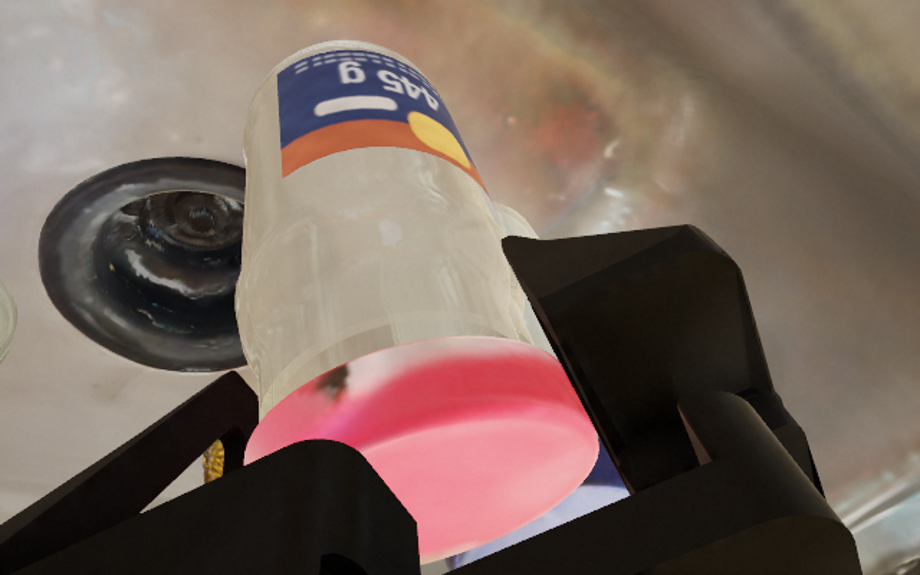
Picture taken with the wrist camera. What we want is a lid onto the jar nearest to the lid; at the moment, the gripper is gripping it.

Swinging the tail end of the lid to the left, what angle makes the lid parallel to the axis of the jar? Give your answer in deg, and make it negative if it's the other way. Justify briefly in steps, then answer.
Leading end at [414, 435]
10 mm back along its center line: [424, 477]
If it were straight, that would be at [423, 475]
The difference has a component of 0.9 px to the right
At about 4.86 px/mm, that's 0.9 / 4.86 = 0.2 mm
Its tail end leans asin(0.2 / 10) = 1° that way, so its leading end points to the left
So: 1
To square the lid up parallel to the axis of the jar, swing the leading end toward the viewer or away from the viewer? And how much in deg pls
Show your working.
If it were straight, the lid would be seen about 55° from end-on
It's seen about 61° from end-on
Its tail end leans 61 - 55 = 6° away from the viewer, so its leading end points toward the viewer
So: away, 6°
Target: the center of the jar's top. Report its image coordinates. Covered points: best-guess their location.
[408, 413]
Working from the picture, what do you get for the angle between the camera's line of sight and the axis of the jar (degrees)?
53°
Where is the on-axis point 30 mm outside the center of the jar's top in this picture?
[435, 539]
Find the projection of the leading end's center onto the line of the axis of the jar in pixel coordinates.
[413, 436]
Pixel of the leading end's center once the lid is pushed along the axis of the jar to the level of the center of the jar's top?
[409, 413]
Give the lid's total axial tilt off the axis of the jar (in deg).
5°
